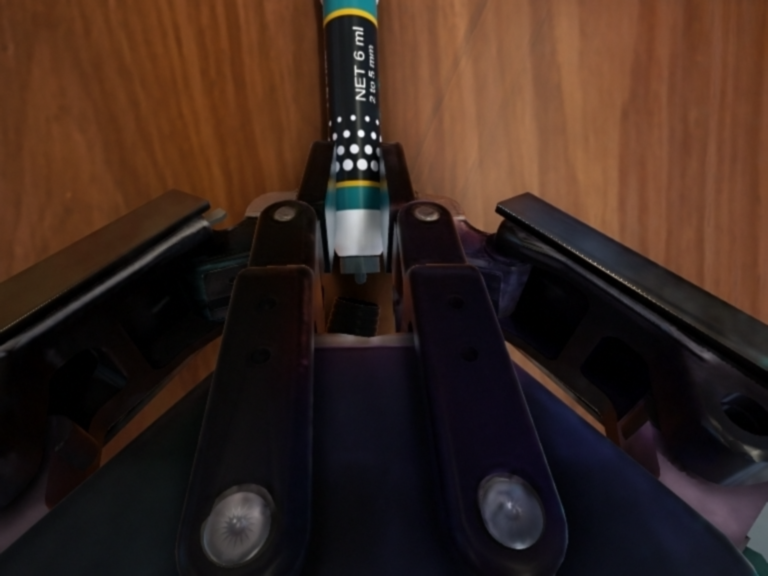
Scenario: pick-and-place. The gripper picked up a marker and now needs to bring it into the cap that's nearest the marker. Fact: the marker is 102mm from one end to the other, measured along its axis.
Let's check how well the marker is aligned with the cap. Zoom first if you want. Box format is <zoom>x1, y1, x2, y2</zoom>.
<zoom>270, 130, 460, 320</zoom>
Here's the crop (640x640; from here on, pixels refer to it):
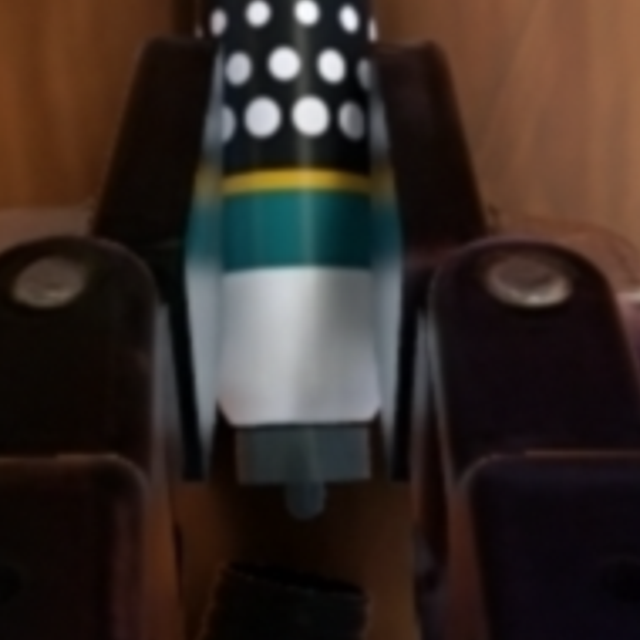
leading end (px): [305, 518]
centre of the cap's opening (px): [295, 578]
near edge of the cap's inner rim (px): [294, 587]
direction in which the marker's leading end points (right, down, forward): [0.04, 1.00, 0.07]
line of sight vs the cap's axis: 83°
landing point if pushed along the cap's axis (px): [293, 578]
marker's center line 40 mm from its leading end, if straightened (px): [389, 106]
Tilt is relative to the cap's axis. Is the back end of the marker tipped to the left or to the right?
left
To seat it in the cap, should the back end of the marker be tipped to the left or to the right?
right
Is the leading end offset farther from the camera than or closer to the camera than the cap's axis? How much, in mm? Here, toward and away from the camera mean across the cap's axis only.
Can't tell exactly from this view: somewhere between 8.0 mm closer and 4.0 mm farther. I'd look again from closer, or from another side.
